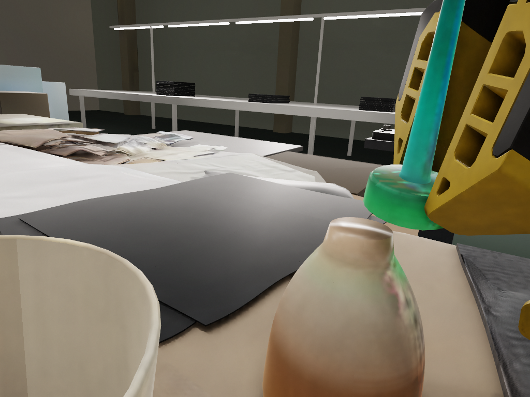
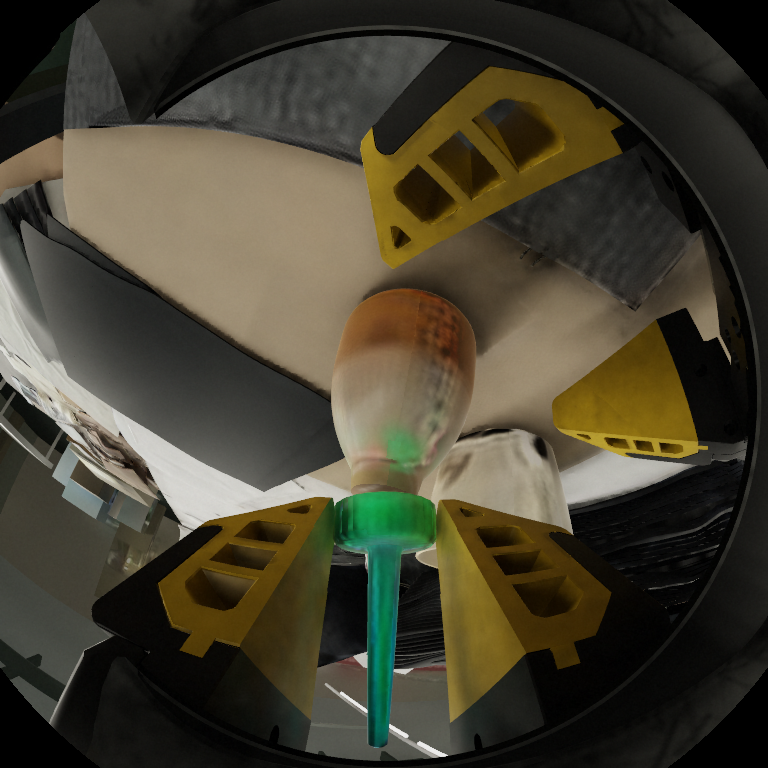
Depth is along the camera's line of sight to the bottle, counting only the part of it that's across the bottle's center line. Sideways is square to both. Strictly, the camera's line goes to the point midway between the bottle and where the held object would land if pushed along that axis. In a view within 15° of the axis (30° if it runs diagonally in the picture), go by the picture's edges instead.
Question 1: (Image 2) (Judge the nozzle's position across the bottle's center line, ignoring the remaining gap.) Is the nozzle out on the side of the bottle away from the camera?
No
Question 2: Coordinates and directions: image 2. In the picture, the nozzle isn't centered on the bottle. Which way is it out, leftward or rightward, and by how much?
Rightward, 1.4 mm
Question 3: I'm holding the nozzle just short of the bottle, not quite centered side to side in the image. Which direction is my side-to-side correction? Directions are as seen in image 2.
Leftward.
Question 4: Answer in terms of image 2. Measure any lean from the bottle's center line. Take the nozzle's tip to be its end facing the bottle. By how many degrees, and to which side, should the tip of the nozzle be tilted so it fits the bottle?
9.6° to the right
